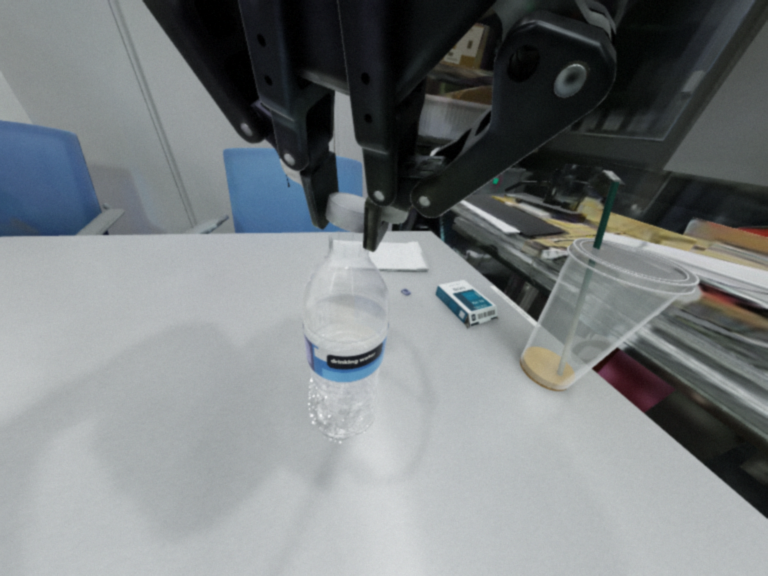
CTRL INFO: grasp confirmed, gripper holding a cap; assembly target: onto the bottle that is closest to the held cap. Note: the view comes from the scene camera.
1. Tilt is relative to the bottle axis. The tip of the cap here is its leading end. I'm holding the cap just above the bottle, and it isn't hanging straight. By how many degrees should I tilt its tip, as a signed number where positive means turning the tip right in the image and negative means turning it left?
11°

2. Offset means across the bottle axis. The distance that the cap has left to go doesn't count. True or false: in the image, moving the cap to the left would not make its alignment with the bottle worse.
True

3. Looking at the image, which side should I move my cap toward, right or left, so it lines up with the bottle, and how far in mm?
Left, 0.9 mm

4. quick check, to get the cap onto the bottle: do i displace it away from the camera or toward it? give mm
toward the camera, 3.0 mm

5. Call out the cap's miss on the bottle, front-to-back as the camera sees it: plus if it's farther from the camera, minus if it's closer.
+3.0 mm
